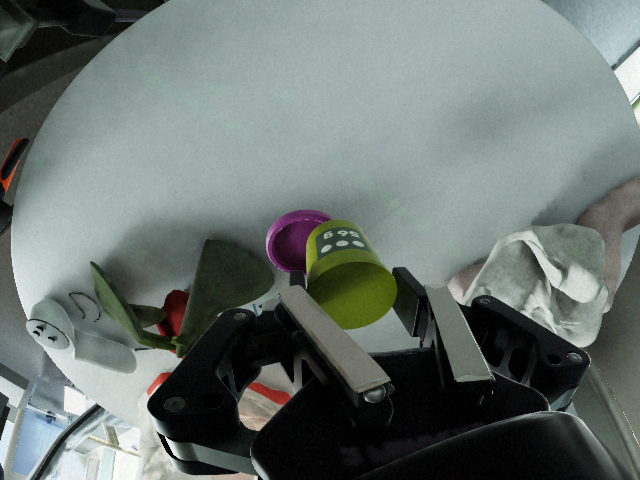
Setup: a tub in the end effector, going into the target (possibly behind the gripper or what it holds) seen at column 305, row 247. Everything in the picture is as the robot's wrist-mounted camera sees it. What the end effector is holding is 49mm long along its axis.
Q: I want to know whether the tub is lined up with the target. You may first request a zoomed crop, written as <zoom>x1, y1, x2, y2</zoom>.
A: <zoom>220, 130, 420, 330</zoom>
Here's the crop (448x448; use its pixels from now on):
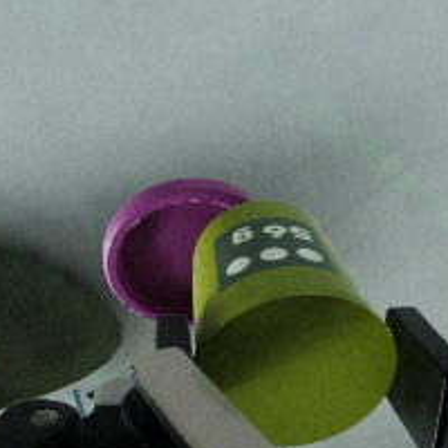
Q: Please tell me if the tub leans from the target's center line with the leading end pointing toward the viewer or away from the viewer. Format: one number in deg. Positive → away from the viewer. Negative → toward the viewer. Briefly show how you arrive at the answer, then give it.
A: If it were straight, the tub would be seen about 40° from end-on
It's seen about 35° from end-on
Its rear end leans 40 - 35 = 5° toward the viewer, so its leading end points away from the viewer
So: 5
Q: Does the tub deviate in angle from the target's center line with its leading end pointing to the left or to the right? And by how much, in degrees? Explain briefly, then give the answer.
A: Leading end at [260, 256]
30 mm back along its center line: [275, 324]
If it were straight, that would be at [278, 332]
The difference has a component of 1.2 px to the left
At about 4.08 px/mm, that's 1.2 / 4.08 = 0.3 mm
Its rear end leans asin(0.3 / 30) = 1° that way, so its leading end points to the right
So: 1 deg right
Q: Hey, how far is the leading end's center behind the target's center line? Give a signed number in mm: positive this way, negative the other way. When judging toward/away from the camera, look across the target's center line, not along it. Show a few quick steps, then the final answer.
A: Leading end at [260, 256], target at [192, 264]
Gap along the axis ≈ 3.7 mm
Pushed straight in, it lands at [258, 248]
Its miss has a component of 4.4 px toward the viewer
Scale that way ≈ 2.75 px/mm
Offset = 4.4 / 2.75 = 1.6 mm
So: -1.6
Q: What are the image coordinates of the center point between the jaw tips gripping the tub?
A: [286, 343]
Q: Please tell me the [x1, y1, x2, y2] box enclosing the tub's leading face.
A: [193, 198, 325, 309]
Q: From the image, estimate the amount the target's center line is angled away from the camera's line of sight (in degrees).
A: 40
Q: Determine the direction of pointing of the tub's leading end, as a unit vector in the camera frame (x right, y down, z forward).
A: [-0.09, -0.54, 0.83]
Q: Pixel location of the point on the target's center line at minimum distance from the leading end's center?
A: [193, 272]
